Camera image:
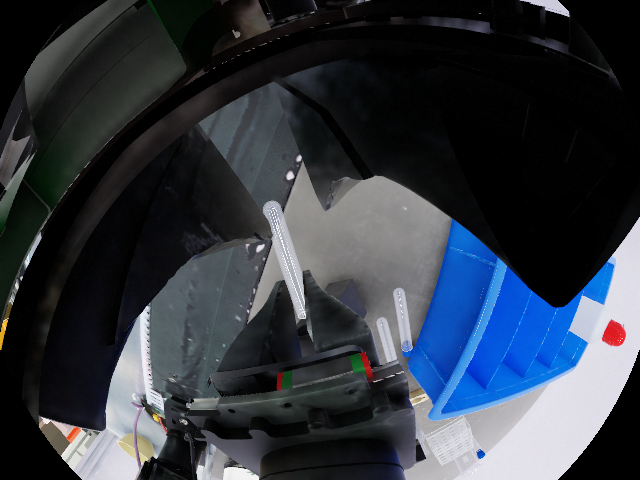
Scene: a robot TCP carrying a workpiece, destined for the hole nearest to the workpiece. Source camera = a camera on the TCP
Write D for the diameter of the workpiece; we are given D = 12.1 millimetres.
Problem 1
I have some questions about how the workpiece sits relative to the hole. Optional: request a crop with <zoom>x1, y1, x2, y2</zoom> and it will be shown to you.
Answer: <zoom>250, 270, 360, 380</zoom>
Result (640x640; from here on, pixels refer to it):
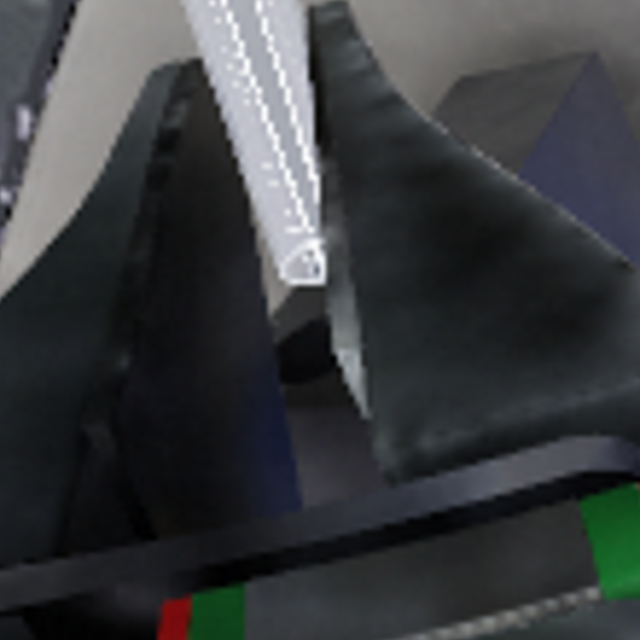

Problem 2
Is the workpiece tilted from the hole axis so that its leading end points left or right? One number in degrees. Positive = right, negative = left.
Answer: -8

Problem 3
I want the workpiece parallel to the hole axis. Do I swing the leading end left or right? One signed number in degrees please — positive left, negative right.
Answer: -8

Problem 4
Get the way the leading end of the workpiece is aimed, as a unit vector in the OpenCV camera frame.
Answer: [0.29, 0.95, 0.09]

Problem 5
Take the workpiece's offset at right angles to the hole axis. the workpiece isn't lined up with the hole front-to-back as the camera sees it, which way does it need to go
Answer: back, away from the camera

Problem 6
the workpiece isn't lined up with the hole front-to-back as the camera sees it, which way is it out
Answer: forward, toward the camera

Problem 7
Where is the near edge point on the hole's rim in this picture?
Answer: (331,372)

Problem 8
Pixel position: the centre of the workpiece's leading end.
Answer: (330,258)

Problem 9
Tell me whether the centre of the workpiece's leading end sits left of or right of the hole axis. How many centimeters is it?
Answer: Right, 0.62 cm

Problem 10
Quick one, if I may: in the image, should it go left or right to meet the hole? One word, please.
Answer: left

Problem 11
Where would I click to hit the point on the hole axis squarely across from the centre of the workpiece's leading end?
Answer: (277,273)

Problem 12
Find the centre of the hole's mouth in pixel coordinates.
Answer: (318,347)

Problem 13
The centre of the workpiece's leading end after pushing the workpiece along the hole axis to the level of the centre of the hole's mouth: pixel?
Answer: (371,332)
